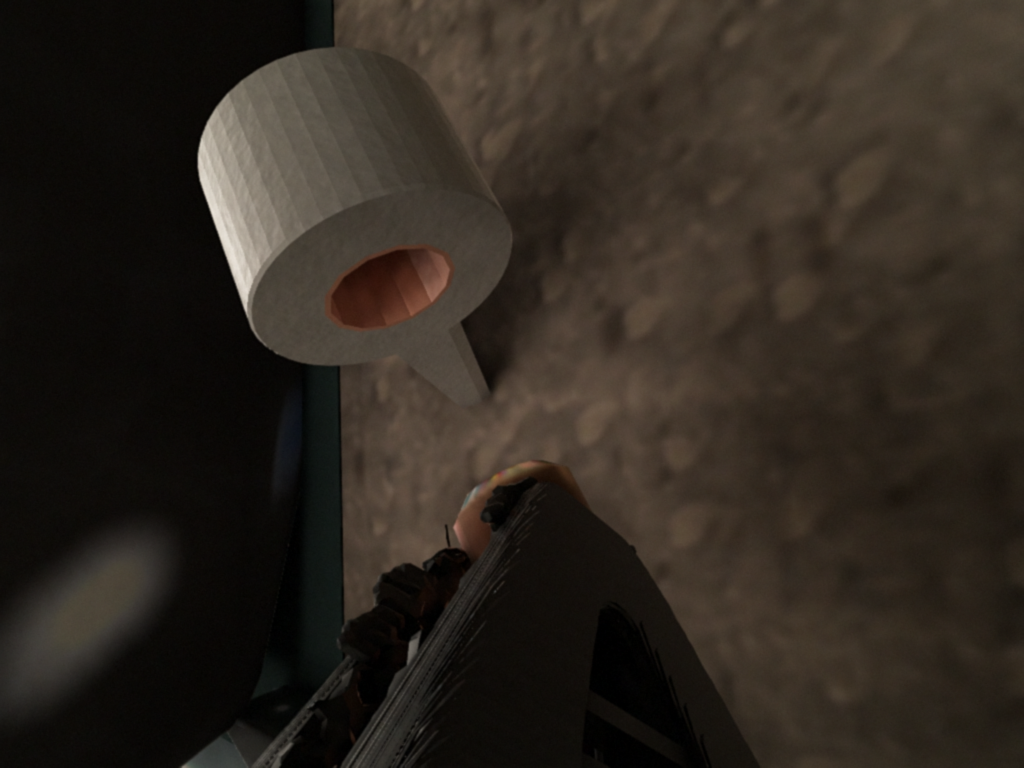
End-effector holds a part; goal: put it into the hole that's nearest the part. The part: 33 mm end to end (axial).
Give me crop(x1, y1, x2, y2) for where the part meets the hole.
crop(280, 170, 690, 580)
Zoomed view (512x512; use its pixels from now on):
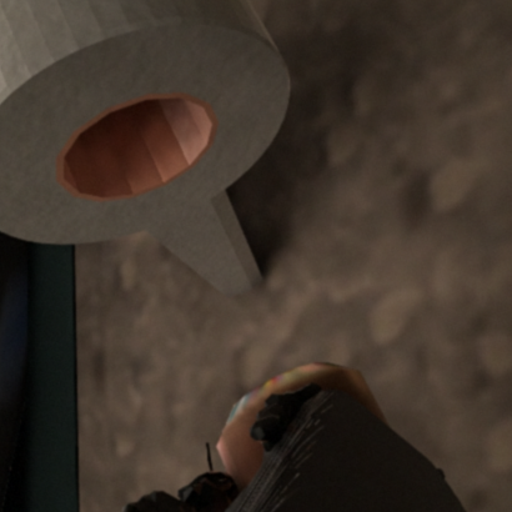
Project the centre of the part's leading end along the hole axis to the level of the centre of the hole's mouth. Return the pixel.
(162, 141)
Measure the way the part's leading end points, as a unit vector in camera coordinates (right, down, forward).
[-0.43, -0.80, 0.42]
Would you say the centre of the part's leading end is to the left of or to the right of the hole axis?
right
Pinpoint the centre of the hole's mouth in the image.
(139, 150)
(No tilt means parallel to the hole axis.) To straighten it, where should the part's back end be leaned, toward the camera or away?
It should be leaned away from the camera.
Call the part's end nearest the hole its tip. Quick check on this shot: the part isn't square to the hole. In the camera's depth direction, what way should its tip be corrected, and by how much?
Toward the camera, 4.8°
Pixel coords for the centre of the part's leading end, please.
(281, 391)
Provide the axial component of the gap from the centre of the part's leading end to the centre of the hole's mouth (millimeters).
32.7 mm
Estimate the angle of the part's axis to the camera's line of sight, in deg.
73.7 degrees
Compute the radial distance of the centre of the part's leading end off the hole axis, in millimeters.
2.9 mm
